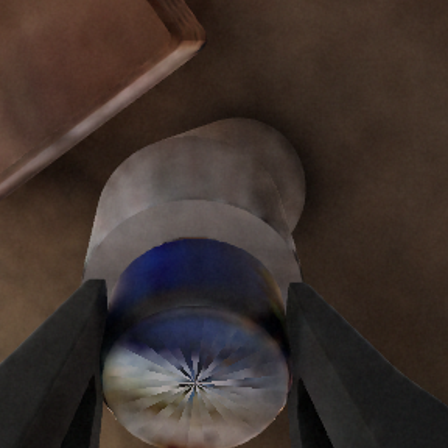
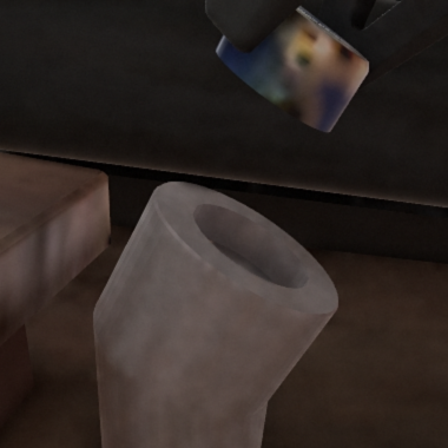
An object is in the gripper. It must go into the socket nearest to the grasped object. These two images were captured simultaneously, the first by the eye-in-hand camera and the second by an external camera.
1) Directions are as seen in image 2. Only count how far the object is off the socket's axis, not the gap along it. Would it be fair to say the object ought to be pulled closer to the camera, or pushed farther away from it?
pulled

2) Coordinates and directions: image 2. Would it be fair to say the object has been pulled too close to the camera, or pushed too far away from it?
pushed

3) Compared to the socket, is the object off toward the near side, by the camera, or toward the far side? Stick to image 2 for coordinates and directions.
Toward the far side, 11.5 mm.

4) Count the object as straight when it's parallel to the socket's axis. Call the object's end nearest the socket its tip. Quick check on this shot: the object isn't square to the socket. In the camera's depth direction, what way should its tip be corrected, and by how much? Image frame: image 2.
Toward the camera, 2°

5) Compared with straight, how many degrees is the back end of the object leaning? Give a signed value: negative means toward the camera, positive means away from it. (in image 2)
-2°

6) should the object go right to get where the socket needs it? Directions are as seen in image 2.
yes

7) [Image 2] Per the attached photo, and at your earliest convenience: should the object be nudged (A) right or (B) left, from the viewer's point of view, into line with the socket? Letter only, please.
A

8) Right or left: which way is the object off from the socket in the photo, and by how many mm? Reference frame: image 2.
Left, 13.4 mm
